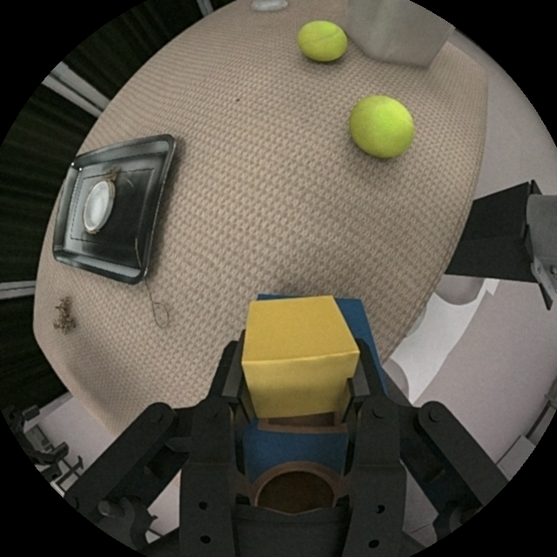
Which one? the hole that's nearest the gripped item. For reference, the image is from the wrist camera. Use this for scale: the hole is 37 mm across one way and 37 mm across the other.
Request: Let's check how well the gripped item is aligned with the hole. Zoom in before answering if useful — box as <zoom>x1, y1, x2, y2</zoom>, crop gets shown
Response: <zoom>180, 320, 340, 480</zoom>
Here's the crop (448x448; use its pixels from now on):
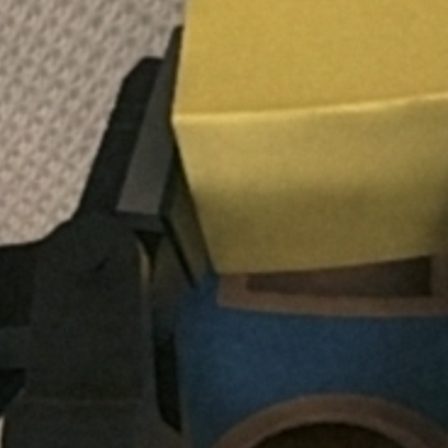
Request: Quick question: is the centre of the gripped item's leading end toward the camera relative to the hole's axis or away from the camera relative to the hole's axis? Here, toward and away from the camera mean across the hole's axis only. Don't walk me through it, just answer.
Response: toward
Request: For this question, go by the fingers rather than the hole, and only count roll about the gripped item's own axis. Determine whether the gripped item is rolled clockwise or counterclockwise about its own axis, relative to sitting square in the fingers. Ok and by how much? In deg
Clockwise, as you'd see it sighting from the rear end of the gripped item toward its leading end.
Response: counterclockwise, 6.1°
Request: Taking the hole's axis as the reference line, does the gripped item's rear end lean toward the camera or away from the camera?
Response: away
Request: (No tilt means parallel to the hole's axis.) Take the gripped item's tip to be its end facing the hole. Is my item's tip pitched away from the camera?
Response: No.
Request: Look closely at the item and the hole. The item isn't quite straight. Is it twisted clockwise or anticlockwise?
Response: anticlockwise
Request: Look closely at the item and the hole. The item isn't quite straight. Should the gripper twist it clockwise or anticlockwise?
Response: clockwise
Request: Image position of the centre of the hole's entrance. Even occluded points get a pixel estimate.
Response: (350, 207)
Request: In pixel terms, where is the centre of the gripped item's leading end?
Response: (325, 176)
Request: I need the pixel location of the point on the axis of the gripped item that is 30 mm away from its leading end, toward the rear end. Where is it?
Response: (325, 43)
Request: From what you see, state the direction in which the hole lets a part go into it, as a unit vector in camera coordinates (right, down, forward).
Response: [0.00, 0.84, 0.55]
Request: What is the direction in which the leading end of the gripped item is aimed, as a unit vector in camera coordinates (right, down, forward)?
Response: [0.06, 0.90, 0.43]
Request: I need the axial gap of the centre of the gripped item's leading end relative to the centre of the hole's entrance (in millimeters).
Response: 15.0 mm
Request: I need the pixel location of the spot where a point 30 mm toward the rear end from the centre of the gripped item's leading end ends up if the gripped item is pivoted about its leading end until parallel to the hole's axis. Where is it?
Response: (341, 65)
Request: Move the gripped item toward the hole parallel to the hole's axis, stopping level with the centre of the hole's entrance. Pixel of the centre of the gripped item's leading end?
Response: (320, 212)
